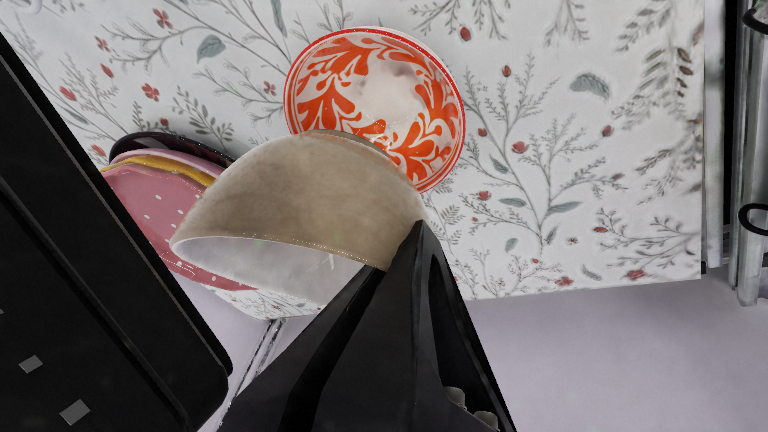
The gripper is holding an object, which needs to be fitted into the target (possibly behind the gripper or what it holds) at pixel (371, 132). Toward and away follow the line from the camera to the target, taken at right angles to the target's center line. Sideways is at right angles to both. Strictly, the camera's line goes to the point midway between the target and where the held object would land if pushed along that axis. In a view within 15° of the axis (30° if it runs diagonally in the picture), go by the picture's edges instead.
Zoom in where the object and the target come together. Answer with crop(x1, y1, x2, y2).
crop(130, 0, 560, 430)
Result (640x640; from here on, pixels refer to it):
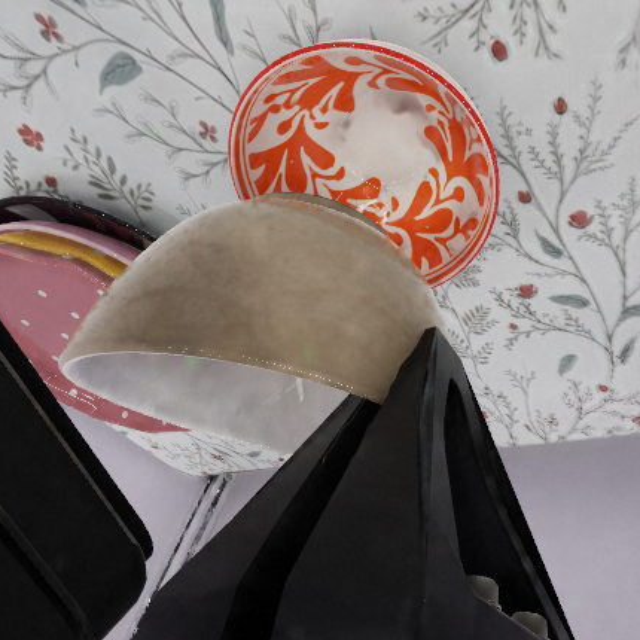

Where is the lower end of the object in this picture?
(315, 246)

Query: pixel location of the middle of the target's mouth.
(358, 196)

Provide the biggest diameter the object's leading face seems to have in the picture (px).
169 px

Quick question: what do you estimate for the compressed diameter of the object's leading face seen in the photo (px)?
89 px

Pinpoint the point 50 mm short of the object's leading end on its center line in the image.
(282, 376)

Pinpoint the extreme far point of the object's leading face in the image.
(296, 280)

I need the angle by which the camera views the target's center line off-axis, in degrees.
35.6°

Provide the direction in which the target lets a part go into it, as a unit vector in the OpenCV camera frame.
[0.23, -0.71, 0.66]

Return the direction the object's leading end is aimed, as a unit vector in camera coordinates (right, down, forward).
[0.16, -0.90, 0.41]

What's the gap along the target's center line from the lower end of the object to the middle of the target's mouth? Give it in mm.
36 mm

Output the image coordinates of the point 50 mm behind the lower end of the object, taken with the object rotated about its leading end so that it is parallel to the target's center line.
(262, 350)

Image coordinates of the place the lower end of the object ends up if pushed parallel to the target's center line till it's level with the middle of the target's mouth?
(343, 193)

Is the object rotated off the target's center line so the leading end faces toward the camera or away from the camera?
Toward

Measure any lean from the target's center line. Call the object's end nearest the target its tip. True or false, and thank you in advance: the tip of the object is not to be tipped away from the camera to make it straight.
False

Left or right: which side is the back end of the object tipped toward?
Right

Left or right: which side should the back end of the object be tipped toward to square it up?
Left

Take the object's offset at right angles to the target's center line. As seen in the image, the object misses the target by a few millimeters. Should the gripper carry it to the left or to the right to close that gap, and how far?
To the right, 6 mm

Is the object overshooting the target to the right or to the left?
left
